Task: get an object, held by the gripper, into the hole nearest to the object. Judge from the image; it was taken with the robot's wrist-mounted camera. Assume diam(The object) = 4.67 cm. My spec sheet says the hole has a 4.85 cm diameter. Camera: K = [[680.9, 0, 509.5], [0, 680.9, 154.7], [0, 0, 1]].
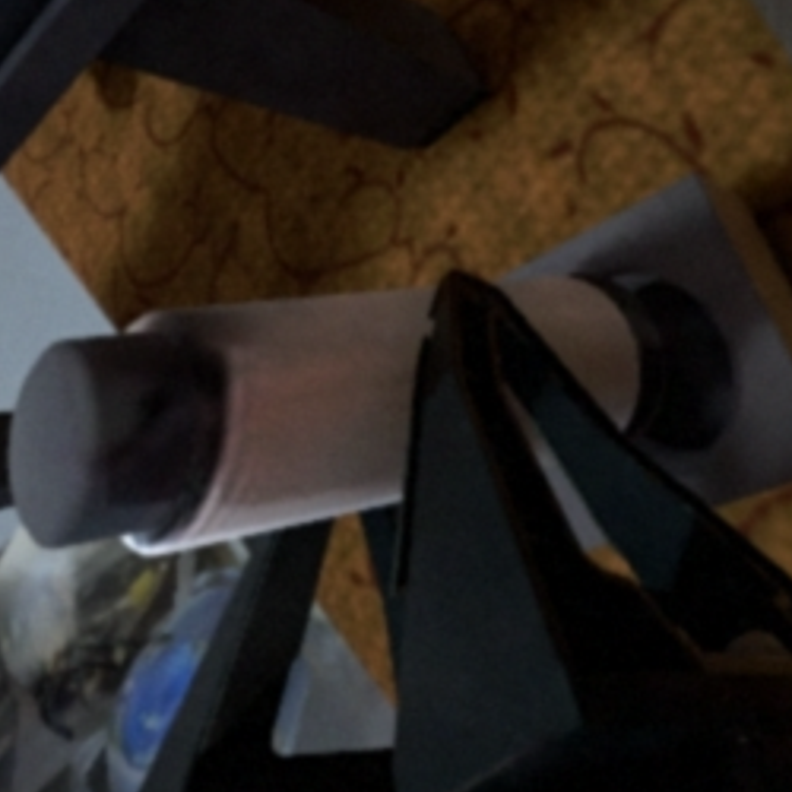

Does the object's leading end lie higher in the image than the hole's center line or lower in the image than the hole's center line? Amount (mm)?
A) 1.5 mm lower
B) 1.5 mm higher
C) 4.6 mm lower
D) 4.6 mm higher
D

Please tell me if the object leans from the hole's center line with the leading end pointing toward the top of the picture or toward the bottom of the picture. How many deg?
0 degrees

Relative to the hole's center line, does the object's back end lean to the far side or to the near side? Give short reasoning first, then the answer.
Leading end at [581, 362]
50 mm back along its center line: [461, 381]
If it were straight, that would be at [474, 379]
The difference has a component of 13.9 px to the far side
At about 4.07 px/mm, that's 13.9 / 4.07 = 3.4 mm
Its back end leans asin(3.4 / 50) = 4° that way, so its leading end points to the near side
=> Far side

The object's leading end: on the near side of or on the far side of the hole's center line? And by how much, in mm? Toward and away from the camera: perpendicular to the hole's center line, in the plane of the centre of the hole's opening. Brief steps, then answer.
Leading end at [581, 362], hole at [635, 371]
Gap along the axis ≈ 2.1 mm
Pushed straight in, it lands at [584, 361]
Its miss has a component of 48.3 px to the far side
Scale that way ≈ 3.54 px/mm
Offset = 48.3 / 3.54 = 13.6 mm
=> Far side, 13.6 mm
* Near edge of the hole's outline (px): [730, 354]
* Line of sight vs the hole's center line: 22 degrees
